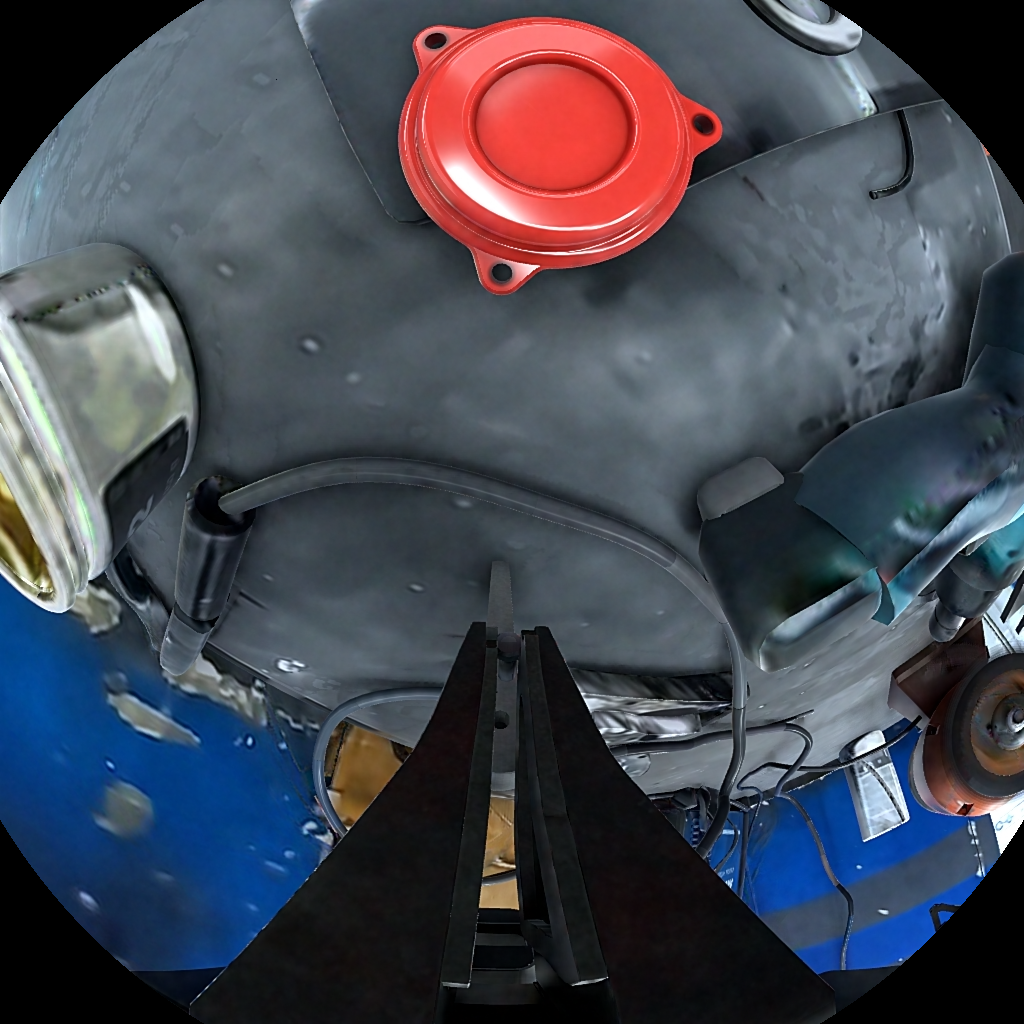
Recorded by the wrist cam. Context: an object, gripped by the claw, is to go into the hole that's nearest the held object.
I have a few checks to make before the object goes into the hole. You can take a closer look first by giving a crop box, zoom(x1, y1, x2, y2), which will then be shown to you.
zoom(430, 590, 580, 740)
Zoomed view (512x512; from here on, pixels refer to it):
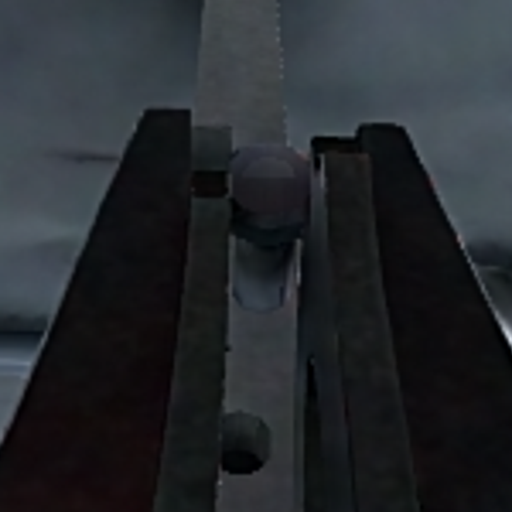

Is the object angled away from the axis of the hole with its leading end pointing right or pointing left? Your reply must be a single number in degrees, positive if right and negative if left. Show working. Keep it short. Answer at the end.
Leading end at [261, 292]
10 mm back along its center line: [266, 206]
If it were straight, that would be at [267, 214]
The difference has a component of 2.0 px left
At about 16.38 px/mm, that's 2.0 / 16.38 = 0.1 mm
Its back end leans asin(0.1 / 10) = 1° that way, so its leading end points right
Final answer: +1

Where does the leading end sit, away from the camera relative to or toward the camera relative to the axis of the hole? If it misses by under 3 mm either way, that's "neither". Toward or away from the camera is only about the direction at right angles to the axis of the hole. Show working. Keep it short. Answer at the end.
Leading end at [261, 292], hole at [239, 443]
Gap along the axis ≈ 26.0 mm
Pushed straight in, it lands at [247, 441]
Its miss has a component of 1.9 px away from the camera
Scale that way ≈ 10.85 px/mm
Offset = 1.9 / 10.85 = 0.2 mm
Final answer: neither

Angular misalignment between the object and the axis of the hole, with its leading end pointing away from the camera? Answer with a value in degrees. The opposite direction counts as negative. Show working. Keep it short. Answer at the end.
If it were straight, the object would be seen about 29° from end-on
It's seen about 33° from end-on
Its back end leans 33 - 29 = 4° away from the camera, so its leading end points toward the camera
Final answer: -4

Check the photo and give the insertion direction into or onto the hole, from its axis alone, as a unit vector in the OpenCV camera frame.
[-0.05, 0.79, 0.62]

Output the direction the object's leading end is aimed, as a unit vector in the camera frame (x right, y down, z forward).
[-0.04, 0.82, 0.57]

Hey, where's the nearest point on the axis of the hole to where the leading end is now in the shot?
[250, 294]
